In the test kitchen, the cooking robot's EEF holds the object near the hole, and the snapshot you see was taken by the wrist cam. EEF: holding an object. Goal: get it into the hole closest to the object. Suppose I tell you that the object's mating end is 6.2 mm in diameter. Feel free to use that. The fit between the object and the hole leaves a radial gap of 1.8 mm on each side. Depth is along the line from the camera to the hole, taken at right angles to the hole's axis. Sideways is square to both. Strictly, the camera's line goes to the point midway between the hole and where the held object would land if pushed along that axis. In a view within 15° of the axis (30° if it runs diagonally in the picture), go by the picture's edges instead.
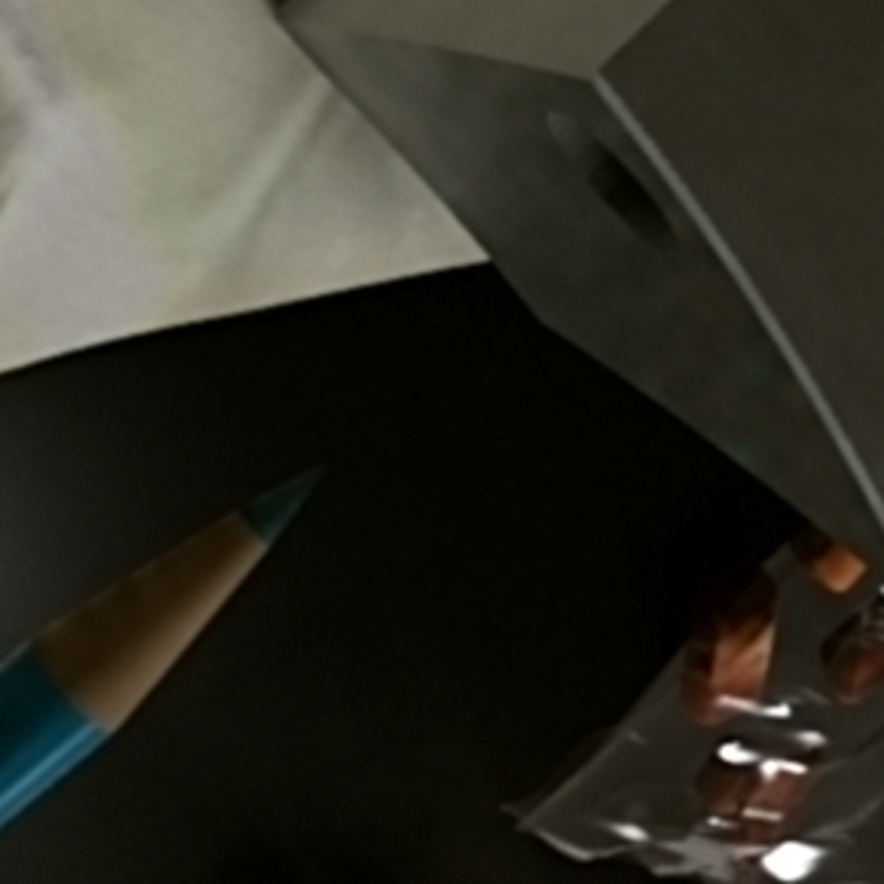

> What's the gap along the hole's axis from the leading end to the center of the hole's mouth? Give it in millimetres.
22.7 mm

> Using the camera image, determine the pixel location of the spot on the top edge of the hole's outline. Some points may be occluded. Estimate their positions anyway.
(547, 114)

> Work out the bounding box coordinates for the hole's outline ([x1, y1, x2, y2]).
[547, 111, 682, 258]

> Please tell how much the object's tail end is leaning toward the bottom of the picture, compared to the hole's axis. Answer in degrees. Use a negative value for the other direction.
-2

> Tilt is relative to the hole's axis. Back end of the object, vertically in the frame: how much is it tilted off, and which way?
2°, up

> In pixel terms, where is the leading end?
(331, 460)

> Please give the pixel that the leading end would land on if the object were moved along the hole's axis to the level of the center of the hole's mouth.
(615, 194)

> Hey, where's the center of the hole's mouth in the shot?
(614, 185)

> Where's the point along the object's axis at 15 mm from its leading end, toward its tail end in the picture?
(137, 628)

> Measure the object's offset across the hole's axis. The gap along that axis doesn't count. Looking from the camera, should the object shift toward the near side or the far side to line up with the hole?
Near side

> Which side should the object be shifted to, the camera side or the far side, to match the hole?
The camera side, 1.6 mm.
